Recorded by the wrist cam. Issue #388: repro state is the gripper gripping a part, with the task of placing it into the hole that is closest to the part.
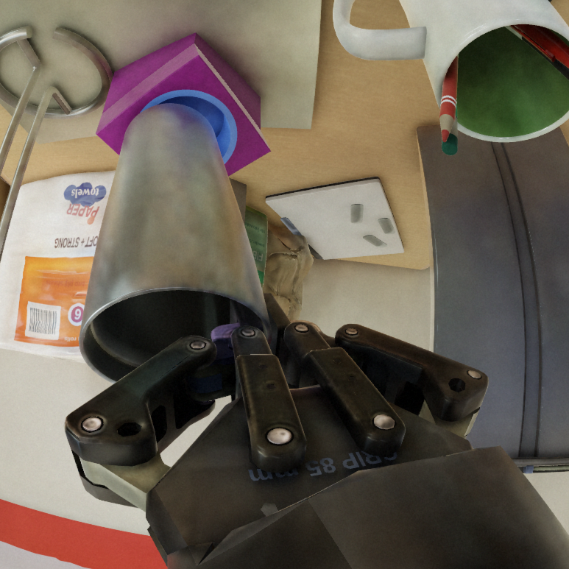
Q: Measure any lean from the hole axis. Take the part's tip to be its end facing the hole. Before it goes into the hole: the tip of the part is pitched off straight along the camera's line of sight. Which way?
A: Away from the lens
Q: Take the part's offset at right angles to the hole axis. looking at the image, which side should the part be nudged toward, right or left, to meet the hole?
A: right
